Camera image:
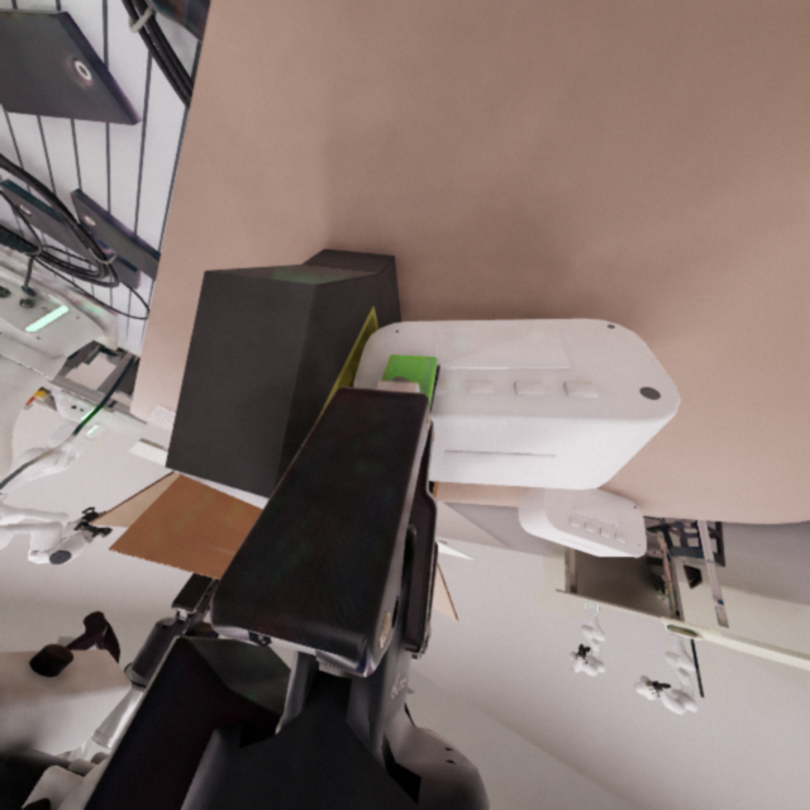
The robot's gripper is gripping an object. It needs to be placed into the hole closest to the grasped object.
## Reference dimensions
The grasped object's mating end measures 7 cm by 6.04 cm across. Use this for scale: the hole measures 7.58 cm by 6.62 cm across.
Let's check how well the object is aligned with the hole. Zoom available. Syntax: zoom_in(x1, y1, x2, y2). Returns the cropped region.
zoom_in(240, 210, 680, 650)
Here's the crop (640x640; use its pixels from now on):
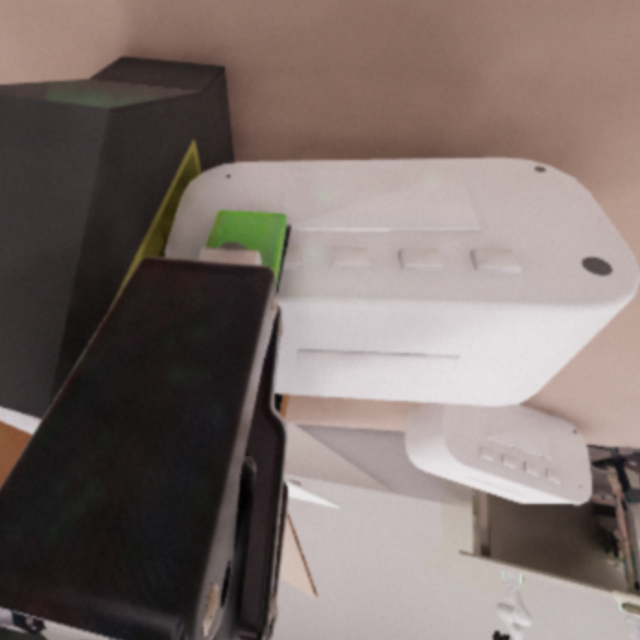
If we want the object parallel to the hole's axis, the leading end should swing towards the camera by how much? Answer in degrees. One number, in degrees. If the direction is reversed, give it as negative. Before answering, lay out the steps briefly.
If it were straight, the object would be seen about 71° from end-on
It's seen about 75° from end-on
Its back end leans 75 - 71 = 4° further from the camera, so its leading end points nearer to the camera
Answer: -4
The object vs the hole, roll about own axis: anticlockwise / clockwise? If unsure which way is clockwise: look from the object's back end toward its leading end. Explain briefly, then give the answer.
Across its leading end, its midline runs from [177, 319] to [197, 238]
Matched to the hole, that would run from [179, 323] to [196, 233]
So it's rolled about 9° clockwise
Answer: clockwise
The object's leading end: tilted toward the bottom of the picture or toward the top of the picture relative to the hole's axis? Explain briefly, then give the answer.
Leading end at [188, 275]
50 mm back along its center line: [315, 278]
If it were straight, that would be at [312, 301]
The difference has a component of 23.3 px toward the top of the picture
At about 2.62 px/mm, that's 23.3 / 2.62 = 8.9 mm
Its back end leans asin(8.9 / 50) = 10° that way, so its leading end points toward the bottom of the picture
Answer: down
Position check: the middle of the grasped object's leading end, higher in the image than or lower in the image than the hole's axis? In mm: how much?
higher, 2.2 mm
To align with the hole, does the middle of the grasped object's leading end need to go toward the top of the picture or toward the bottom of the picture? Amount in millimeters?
down, 2.2 mm
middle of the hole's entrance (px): [175, 278]
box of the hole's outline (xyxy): [107, 149, 213, 393]
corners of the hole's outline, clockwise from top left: [192, 149], [213, 252], [160, 393], [107, 325]
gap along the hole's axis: 4.9 mm
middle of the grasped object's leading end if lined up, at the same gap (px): [187, 280]
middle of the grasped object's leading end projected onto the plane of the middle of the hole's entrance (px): [176, 273]
